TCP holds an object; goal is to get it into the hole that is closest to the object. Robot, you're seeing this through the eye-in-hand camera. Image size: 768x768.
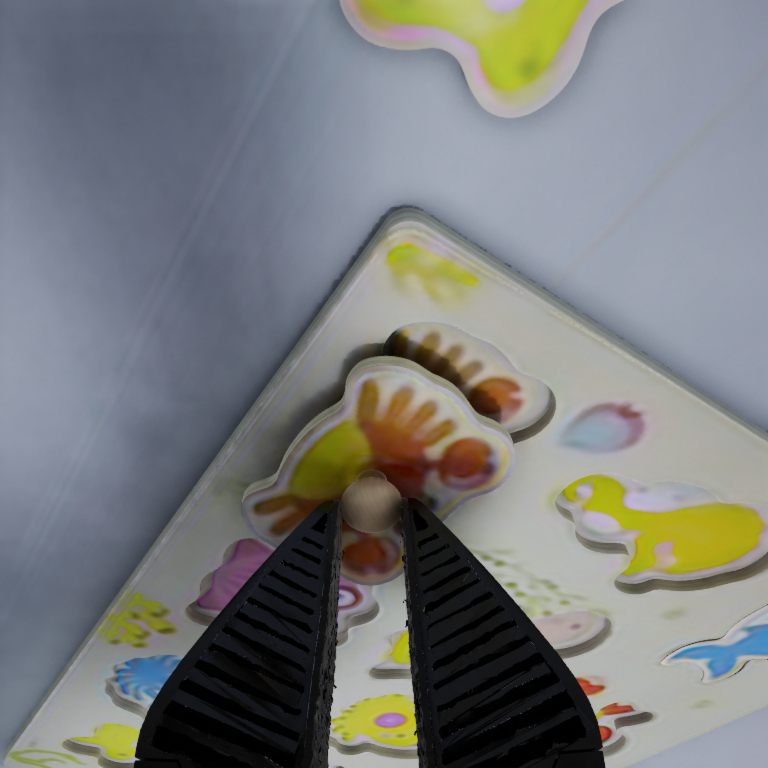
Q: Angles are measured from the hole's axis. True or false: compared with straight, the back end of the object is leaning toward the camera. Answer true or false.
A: true
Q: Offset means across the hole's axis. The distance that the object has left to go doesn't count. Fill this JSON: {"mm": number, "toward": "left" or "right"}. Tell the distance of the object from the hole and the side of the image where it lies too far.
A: {"mm": 10.0, "toward": "left"}
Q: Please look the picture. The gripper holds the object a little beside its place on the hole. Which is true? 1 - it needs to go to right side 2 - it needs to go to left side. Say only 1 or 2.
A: 1
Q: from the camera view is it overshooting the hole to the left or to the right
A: to the left
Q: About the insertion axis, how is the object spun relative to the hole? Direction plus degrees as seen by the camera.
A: CW 3°
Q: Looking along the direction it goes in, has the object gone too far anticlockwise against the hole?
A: No
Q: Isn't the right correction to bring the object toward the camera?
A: Yes
